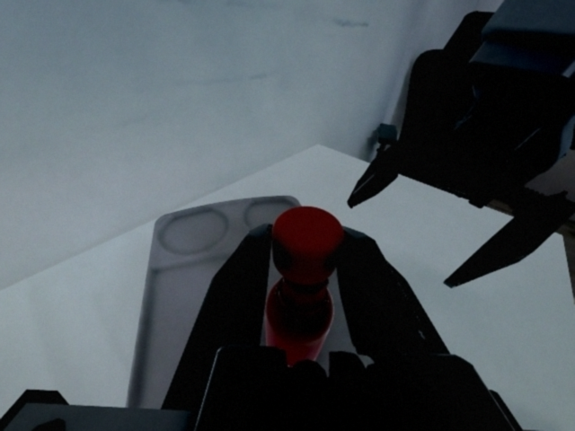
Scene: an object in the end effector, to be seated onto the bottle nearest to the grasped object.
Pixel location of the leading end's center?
[304, 256]
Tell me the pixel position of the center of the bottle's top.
[306, 273]
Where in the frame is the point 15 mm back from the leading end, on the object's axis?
[307, 234]
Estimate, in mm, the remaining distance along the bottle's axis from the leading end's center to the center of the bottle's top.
16.0 mm
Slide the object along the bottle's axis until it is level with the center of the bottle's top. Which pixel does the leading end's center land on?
[301, 275]
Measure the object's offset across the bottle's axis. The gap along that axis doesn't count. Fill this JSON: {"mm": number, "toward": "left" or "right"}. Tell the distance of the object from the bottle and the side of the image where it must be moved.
{"mm": 2.3, "toward": "right"}
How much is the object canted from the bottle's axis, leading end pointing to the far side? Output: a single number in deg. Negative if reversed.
1
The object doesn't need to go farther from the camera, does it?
Yes, it does.
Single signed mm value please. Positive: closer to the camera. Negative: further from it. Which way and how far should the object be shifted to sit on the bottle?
-2.1
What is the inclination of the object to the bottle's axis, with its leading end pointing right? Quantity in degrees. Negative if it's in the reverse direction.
1
